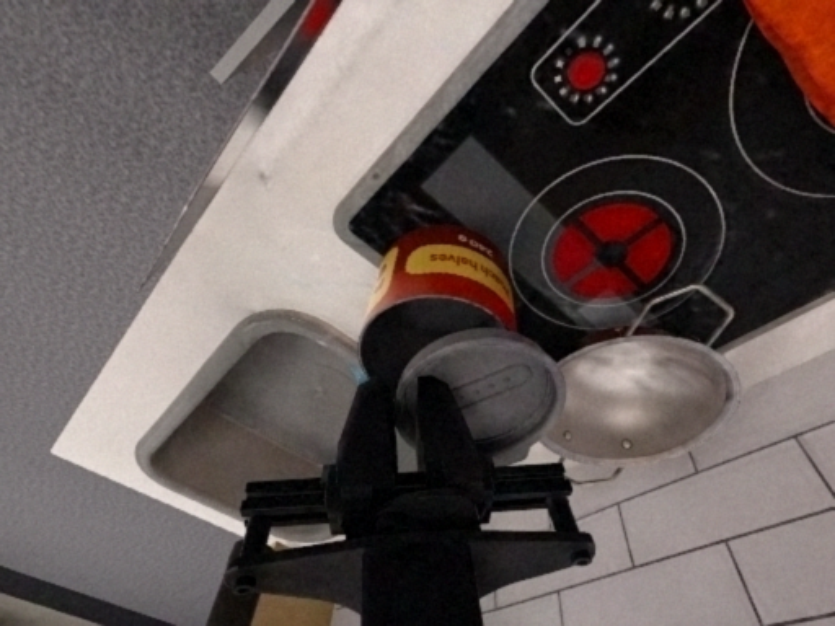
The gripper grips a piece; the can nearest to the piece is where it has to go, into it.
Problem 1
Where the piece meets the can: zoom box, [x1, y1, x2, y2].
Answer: [280, 166, 740, 626]
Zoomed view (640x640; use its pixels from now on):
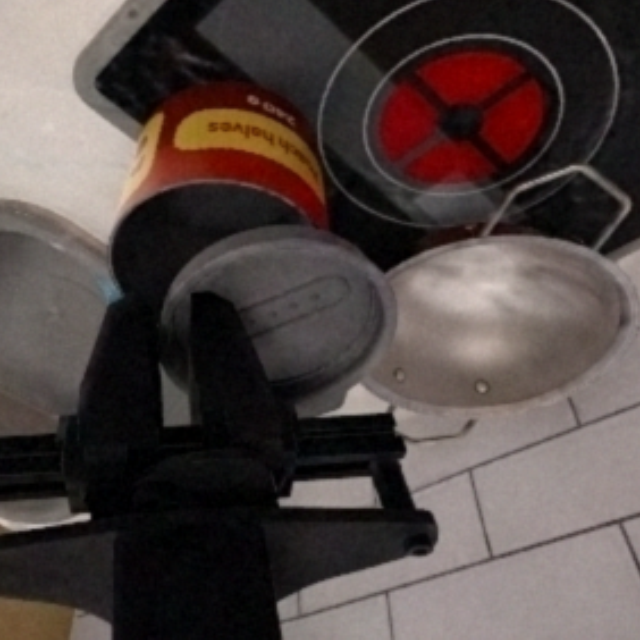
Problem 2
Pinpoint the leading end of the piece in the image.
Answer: (271, 311)
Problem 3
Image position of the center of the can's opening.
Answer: (218, 268)
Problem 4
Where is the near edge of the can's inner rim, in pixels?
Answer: (218, 182)
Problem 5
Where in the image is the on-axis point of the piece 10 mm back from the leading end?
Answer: (277, 336)
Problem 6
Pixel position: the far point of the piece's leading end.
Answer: (267, 383)
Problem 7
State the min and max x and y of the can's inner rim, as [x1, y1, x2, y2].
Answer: [110, 182, 328, 338]
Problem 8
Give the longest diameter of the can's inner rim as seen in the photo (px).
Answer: 218 px
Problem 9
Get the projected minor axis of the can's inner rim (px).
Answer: 155 px
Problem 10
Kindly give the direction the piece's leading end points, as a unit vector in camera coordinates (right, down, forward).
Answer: [-0.08, -0.56, 0.82]
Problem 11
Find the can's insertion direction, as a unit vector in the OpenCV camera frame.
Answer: [0.09, -0.63, 0.77]
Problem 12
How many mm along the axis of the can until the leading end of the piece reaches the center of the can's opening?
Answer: 9.3 mm
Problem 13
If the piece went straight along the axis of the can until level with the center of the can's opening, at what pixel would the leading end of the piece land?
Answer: (271, 287)
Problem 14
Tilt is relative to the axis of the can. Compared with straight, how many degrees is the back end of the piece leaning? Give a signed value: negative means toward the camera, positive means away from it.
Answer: -5°
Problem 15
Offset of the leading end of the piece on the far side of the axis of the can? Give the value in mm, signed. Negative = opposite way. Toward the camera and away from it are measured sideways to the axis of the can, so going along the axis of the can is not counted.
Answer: 6.5
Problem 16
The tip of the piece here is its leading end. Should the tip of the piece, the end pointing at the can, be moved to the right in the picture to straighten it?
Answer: Yes
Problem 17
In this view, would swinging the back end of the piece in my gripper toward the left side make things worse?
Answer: No
